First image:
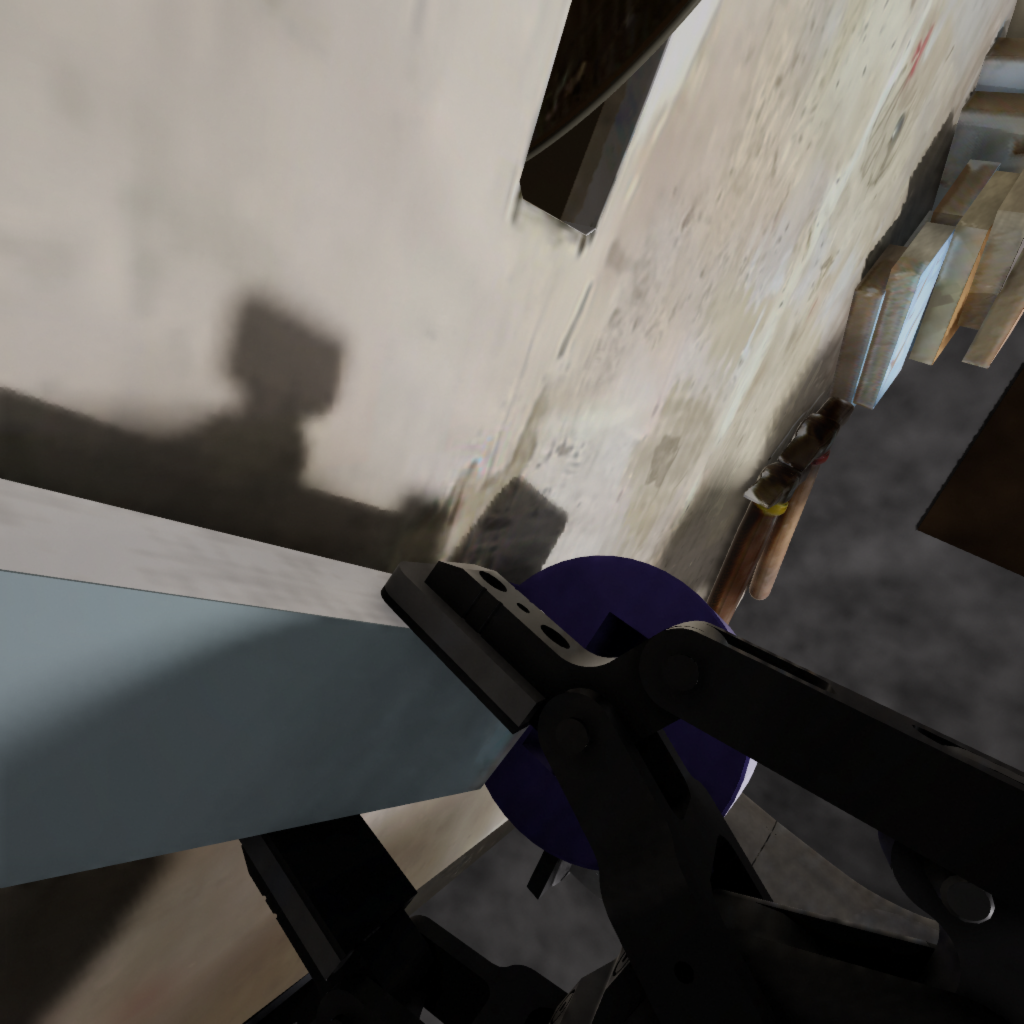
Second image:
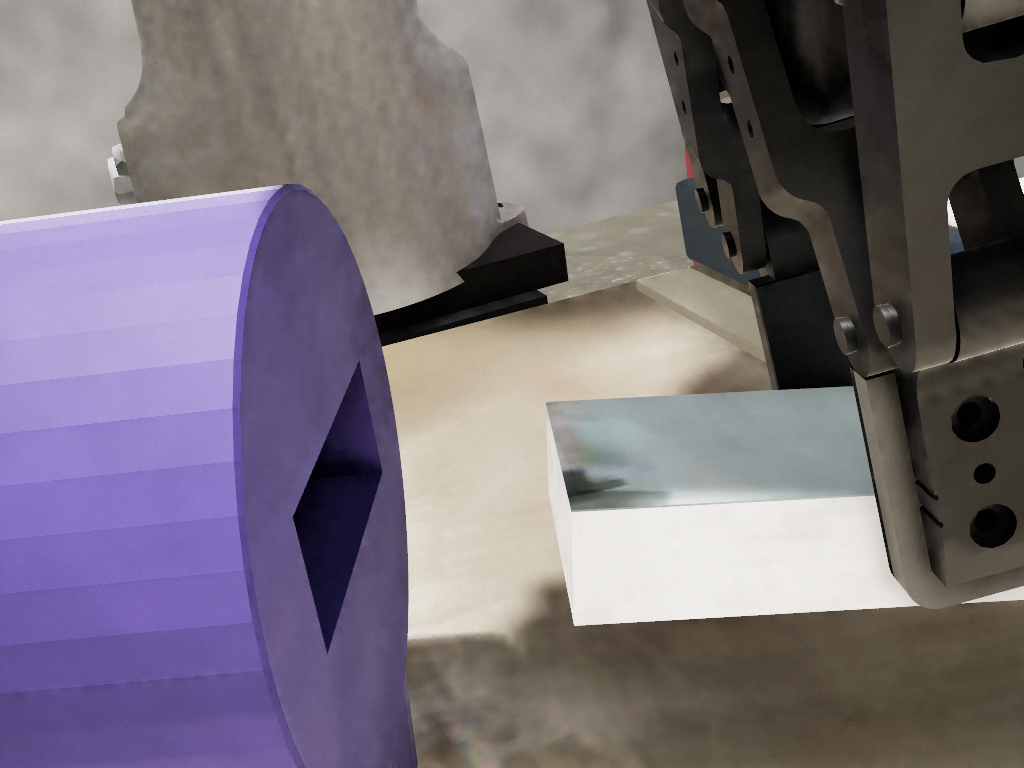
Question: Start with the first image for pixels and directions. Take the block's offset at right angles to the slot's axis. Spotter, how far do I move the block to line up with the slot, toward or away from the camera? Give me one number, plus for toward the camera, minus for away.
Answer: +13.2 mm

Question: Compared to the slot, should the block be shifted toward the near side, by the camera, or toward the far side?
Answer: Toward the near side, 13.2 mm.

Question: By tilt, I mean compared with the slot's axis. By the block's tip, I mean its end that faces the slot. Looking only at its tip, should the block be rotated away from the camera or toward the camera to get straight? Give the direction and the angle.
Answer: Away from the camera, 8°

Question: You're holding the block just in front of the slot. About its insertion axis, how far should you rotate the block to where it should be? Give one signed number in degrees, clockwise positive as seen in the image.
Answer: -6°
